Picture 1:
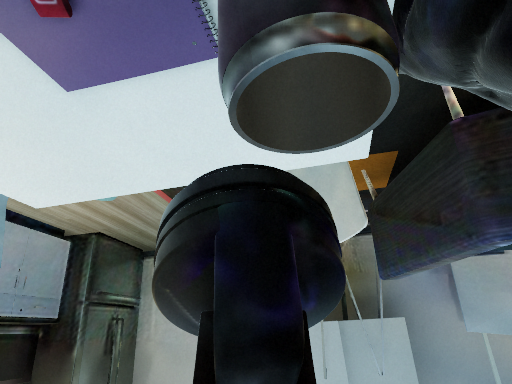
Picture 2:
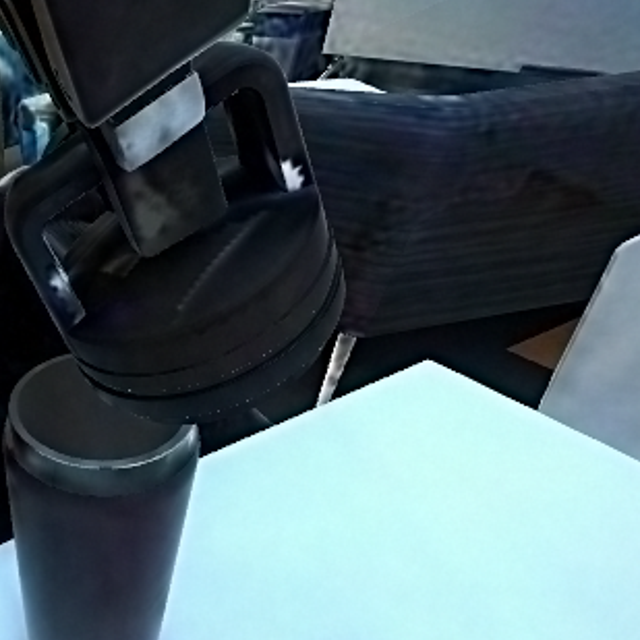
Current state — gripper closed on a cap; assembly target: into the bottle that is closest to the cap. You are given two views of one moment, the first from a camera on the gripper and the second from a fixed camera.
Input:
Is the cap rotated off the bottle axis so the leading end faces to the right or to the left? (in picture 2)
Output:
Right

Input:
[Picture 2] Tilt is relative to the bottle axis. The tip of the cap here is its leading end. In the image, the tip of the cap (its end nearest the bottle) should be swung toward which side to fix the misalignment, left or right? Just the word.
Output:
left

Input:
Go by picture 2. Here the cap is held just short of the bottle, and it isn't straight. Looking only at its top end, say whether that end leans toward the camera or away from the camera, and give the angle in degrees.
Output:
Toward the camera, 12°

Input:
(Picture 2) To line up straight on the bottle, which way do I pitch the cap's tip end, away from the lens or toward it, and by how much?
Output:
Toward the lens, 12°

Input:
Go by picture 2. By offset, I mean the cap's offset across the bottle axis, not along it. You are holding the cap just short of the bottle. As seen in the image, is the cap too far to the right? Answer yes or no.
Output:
Yes

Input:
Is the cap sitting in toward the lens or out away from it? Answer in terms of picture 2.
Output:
in

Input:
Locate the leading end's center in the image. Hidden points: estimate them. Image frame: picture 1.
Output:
(247, 225)

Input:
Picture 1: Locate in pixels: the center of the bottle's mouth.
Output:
(311, 111)

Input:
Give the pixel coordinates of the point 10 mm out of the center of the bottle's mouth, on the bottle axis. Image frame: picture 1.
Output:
(314, 129)

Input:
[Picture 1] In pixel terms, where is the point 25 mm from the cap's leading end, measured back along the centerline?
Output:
(249, 268)

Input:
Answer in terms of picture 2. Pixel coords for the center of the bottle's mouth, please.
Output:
(99, 401)

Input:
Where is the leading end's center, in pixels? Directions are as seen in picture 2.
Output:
(204, 336)

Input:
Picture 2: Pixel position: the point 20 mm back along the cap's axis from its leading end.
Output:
(185, 291)

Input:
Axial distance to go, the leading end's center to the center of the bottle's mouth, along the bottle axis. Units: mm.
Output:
46.6 mm

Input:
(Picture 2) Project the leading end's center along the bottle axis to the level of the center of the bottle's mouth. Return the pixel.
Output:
(184, 441)

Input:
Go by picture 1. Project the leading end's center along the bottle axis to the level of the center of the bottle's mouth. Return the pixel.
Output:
(243, 140)

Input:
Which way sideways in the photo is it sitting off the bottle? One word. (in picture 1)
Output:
left

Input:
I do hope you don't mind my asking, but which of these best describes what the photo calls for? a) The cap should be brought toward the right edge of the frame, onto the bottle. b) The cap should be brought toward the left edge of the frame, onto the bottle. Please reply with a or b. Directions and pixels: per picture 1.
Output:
a
